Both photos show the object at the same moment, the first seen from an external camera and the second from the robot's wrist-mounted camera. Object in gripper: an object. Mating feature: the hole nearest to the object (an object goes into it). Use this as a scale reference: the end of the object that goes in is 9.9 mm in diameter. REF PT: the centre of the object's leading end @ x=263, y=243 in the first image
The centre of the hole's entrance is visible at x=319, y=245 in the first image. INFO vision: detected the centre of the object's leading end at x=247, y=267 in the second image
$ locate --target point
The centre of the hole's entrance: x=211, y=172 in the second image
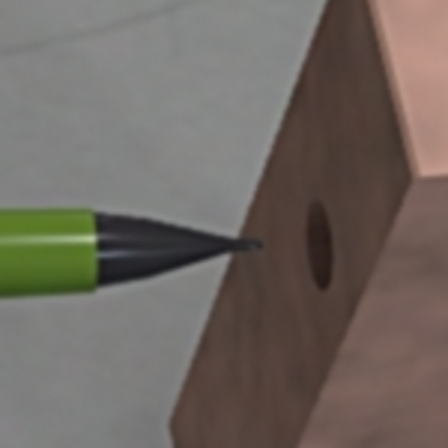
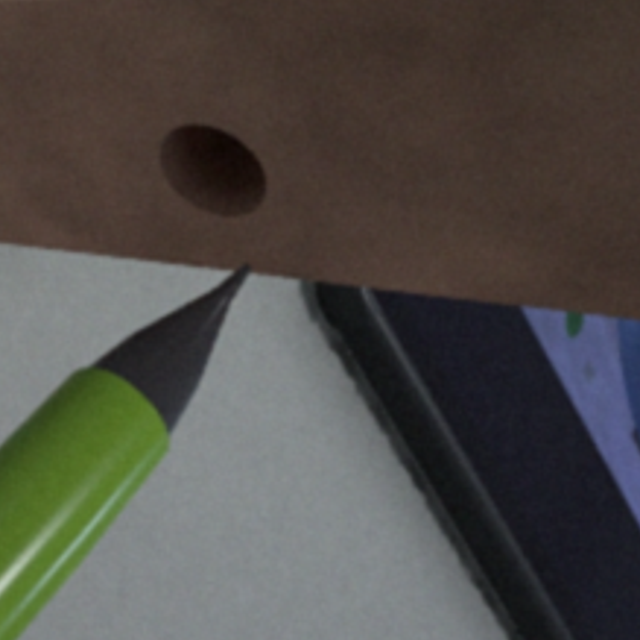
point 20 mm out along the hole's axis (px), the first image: x=147, y=259
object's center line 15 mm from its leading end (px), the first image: x=128, y=249
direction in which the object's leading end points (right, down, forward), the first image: [1.00, -0.04, 0.09]
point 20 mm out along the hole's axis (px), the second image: x=105, y=328
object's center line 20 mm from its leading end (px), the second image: x=109, y=423
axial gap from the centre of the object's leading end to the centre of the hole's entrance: 8.5 mm
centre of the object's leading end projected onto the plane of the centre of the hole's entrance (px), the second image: x=287, y=201
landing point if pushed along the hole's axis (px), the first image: x=336, y=237
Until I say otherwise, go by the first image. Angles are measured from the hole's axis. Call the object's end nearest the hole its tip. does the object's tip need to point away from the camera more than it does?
yes
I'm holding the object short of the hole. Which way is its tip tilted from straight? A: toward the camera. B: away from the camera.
A
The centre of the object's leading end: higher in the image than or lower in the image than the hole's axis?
higher
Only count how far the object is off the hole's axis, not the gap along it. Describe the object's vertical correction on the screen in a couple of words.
Move it down
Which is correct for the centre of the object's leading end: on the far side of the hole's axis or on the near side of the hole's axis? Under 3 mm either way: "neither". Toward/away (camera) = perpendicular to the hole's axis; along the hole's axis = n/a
near side
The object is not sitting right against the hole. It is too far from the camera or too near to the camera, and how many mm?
Too near to the camera, by 7.3 mm.
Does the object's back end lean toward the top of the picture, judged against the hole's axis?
yes
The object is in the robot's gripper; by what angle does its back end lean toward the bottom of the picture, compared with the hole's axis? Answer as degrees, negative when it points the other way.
-3
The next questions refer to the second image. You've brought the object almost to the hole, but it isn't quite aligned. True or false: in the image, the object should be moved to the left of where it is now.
True
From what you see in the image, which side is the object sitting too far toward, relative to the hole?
The right
